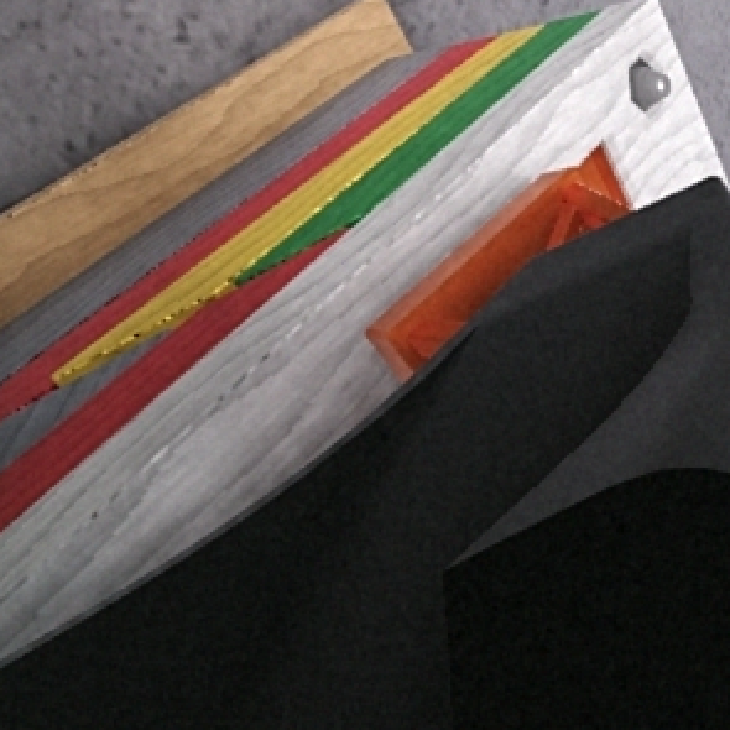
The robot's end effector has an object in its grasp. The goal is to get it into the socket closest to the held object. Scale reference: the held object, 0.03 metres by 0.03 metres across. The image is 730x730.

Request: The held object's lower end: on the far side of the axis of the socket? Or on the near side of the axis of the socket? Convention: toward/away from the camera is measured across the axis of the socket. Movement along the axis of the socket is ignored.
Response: Near side
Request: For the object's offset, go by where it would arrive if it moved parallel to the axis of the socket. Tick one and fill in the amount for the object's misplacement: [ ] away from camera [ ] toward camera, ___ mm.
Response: Toward camera, 21 mm
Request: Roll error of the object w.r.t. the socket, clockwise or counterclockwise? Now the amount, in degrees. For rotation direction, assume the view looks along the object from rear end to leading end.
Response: 0°
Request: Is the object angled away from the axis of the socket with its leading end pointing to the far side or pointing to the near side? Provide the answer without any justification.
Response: Far side
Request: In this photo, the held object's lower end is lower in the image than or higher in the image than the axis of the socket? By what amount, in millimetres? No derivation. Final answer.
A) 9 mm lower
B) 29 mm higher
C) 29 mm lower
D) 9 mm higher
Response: A
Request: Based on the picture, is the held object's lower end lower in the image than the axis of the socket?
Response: Yes
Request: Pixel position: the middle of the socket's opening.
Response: (596,278)
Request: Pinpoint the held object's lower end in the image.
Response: (528,339)
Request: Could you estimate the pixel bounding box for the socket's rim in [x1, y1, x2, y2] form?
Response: [487, 133, 677, 432]
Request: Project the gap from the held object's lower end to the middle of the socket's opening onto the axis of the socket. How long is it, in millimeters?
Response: 7 mm
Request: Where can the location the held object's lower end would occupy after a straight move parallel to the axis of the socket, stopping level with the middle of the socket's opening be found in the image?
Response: (487,333)
